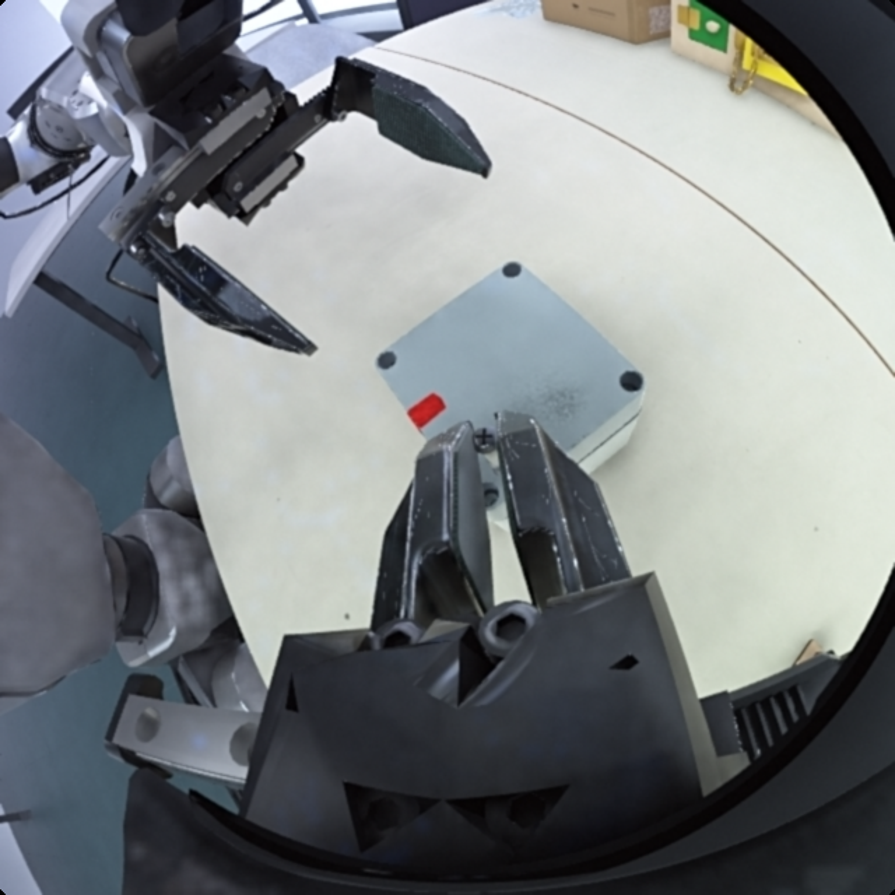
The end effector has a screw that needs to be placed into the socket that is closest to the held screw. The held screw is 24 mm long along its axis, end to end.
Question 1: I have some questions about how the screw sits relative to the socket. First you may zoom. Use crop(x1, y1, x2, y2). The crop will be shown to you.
crop(430, 420, 570, 560)
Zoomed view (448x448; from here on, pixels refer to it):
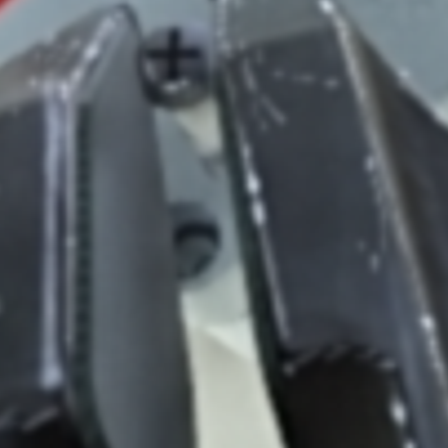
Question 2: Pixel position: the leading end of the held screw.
[228, 163]
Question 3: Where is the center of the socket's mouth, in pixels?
[181, 239]
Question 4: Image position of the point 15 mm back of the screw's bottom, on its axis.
[196, 99]
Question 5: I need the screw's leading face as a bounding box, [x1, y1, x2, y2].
[206, 141, 251, 186]
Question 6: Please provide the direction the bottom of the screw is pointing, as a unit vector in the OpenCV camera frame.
[0.28, 0.39, 0.87]
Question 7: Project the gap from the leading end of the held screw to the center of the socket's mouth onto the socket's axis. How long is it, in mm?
16 mm
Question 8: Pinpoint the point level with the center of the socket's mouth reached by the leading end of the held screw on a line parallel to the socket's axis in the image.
[252, 204]
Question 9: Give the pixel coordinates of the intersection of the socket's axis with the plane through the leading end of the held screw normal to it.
[149, 203]
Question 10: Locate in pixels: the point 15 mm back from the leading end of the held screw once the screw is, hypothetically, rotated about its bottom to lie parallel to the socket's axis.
[201, 116]
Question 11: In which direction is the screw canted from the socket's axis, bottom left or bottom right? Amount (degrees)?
1 deg right
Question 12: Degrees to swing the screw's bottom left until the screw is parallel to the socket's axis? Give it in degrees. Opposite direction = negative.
1
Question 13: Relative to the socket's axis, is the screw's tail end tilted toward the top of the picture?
yes
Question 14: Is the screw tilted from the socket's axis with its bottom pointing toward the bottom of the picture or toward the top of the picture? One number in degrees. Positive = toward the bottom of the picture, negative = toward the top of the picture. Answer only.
6
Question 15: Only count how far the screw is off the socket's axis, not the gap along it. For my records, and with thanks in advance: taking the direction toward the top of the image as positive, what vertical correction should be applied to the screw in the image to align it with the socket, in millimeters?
-3 mm
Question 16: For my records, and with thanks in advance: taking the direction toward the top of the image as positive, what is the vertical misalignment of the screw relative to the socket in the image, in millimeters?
+3 mm
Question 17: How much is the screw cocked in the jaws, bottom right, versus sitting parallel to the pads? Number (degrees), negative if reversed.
1
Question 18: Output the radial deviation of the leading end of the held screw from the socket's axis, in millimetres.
8
